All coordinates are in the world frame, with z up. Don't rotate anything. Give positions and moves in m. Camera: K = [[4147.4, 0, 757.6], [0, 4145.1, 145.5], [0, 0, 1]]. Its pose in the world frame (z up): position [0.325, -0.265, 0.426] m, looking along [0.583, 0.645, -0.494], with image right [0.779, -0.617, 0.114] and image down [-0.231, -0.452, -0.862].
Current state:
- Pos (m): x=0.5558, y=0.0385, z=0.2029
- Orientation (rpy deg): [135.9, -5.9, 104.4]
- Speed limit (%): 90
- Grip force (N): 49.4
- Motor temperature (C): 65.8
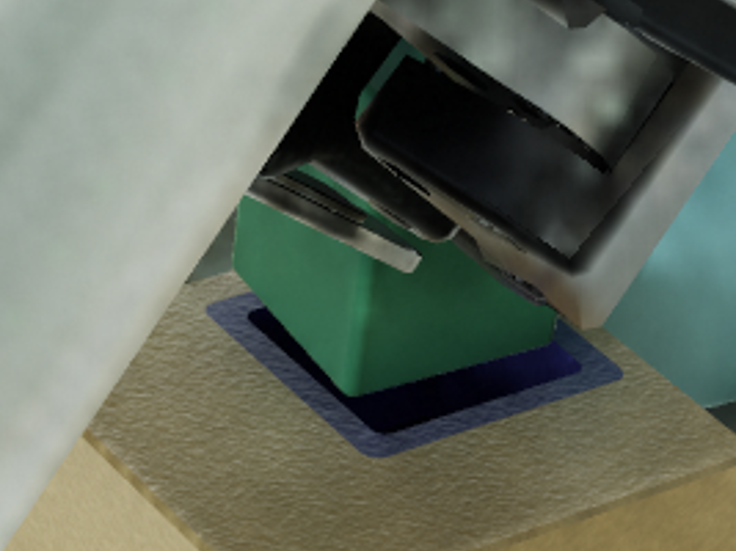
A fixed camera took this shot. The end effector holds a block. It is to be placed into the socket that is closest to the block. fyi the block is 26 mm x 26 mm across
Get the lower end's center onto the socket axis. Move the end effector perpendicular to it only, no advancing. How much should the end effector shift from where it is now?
x=0.0013, y=-0.0028, z=0.0000

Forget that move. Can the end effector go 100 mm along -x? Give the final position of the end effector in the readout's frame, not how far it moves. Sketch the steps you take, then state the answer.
Now at x=0.5558, y=0.0385, z=0.2029
Move by x=-0.1000, y=0.0000, z=0.0000
x: 0.5558 - 0.1000 = 0.4558
y: 0.0385 + 0.0000 = 0.0385
z: 0.2029 + 0.0000 = 0.2029
So: x=0.4558, y=0.0385, z=0.2029

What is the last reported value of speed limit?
90%
